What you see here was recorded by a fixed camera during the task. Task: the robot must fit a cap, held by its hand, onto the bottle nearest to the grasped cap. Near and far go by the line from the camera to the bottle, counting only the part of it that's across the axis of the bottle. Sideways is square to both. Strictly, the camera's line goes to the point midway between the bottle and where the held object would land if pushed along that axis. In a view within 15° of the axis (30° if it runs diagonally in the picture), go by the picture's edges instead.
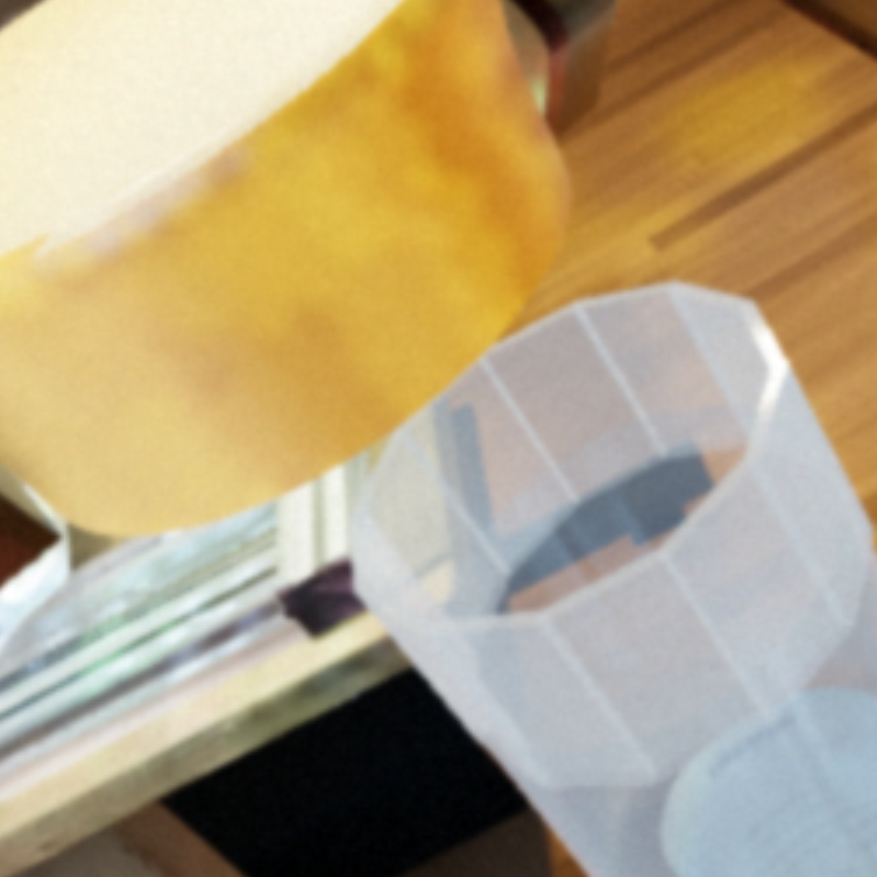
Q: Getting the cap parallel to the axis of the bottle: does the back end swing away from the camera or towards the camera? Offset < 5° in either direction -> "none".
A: none
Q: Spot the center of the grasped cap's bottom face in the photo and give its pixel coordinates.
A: (306, 313)
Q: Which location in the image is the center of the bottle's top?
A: (558, 440)
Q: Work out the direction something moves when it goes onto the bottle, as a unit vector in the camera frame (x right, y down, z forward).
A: [0.41, 0.73, 0.55]
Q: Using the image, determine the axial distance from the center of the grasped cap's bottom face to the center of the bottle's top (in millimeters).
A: 22.1
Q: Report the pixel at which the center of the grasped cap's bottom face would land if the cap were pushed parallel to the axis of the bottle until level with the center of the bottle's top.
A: (451, 510)
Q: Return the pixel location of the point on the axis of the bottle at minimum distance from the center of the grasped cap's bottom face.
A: (426, 238)
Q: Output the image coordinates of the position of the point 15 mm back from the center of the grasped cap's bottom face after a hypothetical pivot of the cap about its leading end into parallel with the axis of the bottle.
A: (189, 154)
